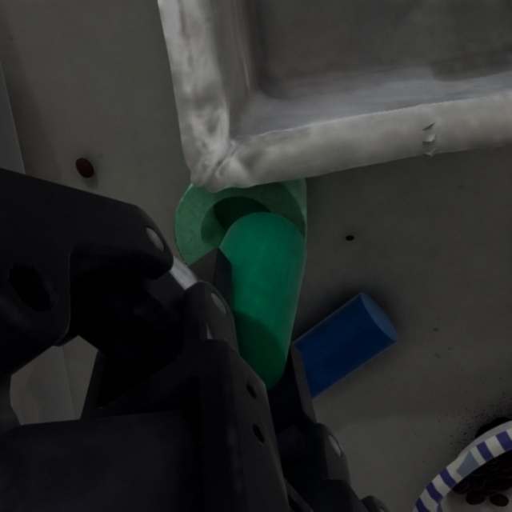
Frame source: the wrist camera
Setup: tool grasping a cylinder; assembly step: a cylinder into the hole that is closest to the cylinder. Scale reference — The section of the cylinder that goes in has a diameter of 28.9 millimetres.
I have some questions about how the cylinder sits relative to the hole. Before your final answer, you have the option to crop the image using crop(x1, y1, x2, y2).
crop(170, 120, 410, 360)
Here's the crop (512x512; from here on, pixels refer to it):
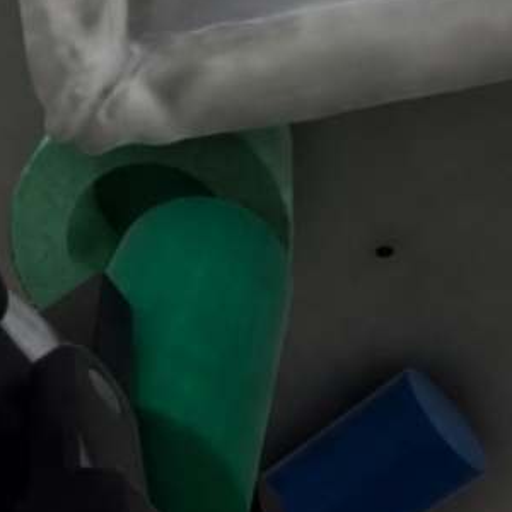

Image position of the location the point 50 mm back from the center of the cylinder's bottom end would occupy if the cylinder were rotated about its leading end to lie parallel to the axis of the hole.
[176, 435]

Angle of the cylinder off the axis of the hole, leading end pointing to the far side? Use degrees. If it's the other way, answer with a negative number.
-5

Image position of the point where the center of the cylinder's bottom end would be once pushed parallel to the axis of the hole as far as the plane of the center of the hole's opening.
[211, 227]

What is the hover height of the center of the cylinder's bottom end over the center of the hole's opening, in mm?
23.4 mm

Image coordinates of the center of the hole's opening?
[149, 242]

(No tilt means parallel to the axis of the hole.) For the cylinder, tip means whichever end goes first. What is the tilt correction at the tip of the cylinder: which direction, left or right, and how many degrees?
Left, 4°

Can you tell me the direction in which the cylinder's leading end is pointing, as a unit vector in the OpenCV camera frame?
[0.16, -0.45, 0.88]

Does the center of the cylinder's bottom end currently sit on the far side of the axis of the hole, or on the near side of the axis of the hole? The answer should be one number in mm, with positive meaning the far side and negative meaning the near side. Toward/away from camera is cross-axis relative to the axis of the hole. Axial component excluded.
-5.5

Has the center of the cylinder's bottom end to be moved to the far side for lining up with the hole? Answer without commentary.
Yes

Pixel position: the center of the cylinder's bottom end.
[203, 278]

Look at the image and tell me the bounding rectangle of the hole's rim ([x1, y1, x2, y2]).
[66, 162, 232, 317]

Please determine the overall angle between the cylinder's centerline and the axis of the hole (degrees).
6°
